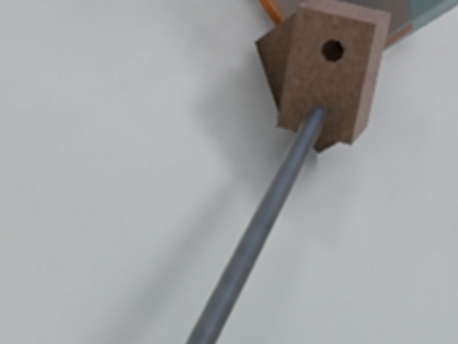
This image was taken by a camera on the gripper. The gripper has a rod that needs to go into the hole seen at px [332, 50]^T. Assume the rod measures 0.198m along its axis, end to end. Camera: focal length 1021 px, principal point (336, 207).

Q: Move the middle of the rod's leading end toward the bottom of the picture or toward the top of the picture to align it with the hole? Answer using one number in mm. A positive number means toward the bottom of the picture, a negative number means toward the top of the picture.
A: -18.4

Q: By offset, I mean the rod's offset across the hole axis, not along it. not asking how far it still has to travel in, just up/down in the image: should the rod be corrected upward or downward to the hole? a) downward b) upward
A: b

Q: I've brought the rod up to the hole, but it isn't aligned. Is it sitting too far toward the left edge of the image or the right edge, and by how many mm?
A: The left edge, 3.7 mm

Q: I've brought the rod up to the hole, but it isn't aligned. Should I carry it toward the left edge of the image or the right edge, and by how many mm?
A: The right edge, 3.7 mm

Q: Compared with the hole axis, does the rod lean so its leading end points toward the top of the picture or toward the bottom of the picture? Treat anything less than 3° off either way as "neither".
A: up

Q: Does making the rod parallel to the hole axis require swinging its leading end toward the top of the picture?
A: no
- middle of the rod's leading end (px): (321, 107)
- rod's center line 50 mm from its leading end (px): (281, 186)
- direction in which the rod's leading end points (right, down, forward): [0.21, -0.52, 0.82]
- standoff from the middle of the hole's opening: 0.6 mm
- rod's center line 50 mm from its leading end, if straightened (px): (279, 144)
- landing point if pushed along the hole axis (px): (321, 107)
